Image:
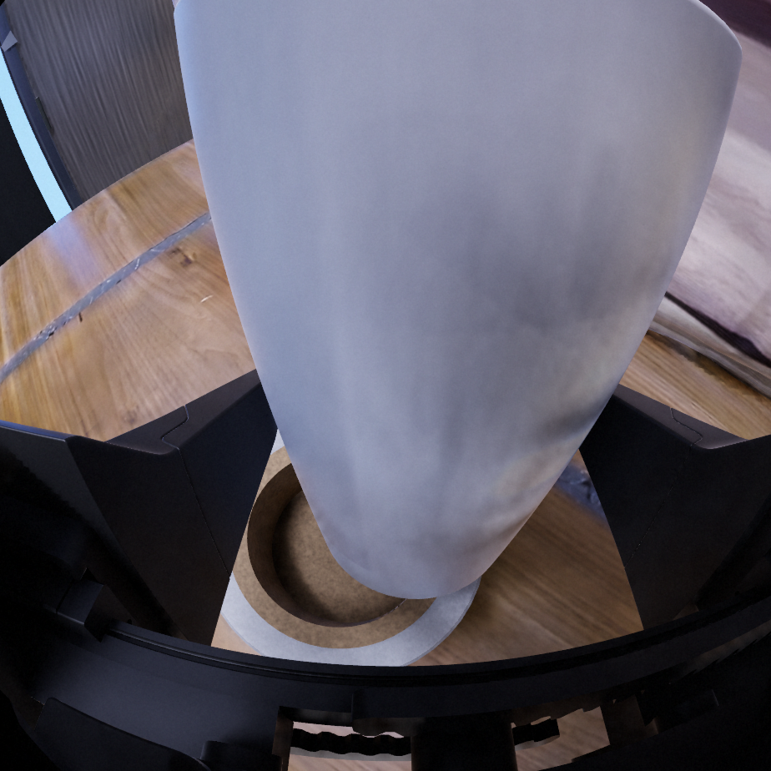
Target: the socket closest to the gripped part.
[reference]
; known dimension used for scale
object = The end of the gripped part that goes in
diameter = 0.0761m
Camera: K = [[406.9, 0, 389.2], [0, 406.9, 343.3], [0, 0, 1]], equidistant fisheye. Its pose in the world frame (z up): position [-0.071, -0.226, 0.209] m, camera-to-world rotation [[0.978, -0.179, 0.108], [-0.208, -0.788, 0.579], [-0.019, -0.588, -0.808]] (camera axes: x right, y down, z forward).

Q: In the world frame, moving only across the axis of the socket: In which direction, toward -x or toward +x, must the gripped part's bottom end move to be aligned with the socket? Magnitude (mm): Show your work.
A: Move to the right ≈ -31.4 mm, along [0.98, -0.21, 0.00]
Move toward the bottom of the picture ≈ 7.6 mm, along [-0.21, -0.98, 0.00]
x: -31.4 × 0.98 + 7.6 × -0.21 = -32.4 mm
So: -x, 32.4 mm
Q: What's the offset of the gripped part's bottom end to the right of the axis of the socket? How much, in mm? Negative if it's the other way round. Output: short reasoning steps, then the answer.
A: Leading end at (415, 512), socket at (336, 535)
Gap along the axis ≈ 11.9 mm
Pushed straight in, it lands at (413, 518)
Its miss has a component of 77.2 px to the right
Scale that way ≈ 2.46 px/mm
Offset = 77.2 / 2.46 = 31.4 mm
So: 31.4
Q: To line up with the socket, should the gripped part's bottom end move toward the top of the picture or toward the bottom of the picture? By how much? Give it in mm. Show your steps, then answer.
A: Leading end at (415, 512), socket at (336, 535)
Gap along the axis ≈ 11.9 mm
Pushed straight in, it lands at (413, 518)
Its miss has a component of 17.7 px toward the top of the picture
Scale that way ≈ 2.34 px/mm
Offset = 17.7 / 2.34 = 7.6 mm
So: down, 7.6 mm
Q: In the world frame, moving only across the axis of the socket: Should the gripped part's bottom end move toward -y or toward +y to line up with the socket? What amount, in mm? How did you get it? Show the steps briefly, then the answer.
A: Move to the right ≈ -31.4 mm, along [0.98, -0.21, 0.00]
Move toward the bottom of the picture ≈ 7.6 mm, along [-0.21, -0.98, 0.00]
y: -31.4 × -0.21 + 7.6 × -0.98 = -0.9 mm
So: -y, 0.9 mm
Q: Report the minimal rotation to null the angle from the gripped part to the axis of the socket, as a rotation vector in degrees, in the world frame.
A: [16, -5, 0]
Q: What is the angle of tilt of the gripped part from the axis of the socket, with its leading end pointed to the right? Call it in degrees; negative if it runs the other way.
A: -2
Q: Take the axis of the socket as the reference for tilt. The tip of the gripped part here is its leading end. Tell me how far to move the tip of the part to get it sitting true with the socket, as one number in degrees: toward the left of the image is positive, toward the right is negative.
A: -2°
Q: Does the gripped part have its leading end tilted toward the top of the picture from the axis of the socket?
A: no
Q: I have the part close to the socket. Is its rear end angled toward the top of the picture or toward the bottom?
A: Top
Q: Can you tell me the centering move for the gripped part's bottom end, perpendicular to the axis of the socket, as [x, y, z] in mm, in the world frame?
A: [-32.3, -0.9, 0.0]
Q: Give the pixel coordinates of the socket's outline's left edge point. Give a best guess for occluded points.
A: (247, 529)
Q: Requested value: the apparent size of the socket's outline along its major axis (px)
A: 184 px
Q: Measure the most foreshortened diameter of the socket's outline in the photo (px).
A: 176 px
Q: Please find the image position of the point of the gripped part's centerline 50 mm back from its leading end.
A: (425, 429)
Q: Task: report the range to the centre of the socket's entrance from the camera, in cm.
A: 17.2 cm
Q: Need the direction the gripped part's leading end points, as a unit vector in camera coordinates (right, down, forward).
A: [-0.01, 0.79, 0.61]
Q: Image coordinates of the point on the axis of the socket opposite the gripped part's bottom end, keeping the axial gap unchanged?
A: (332, 530)
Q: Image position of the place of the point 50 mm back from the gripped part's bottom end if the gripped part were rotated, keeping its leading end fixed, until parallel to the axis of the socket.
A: (422, 473)
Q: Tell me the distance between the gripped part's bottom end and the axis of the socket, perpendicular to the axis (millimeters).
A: 32.3 mm
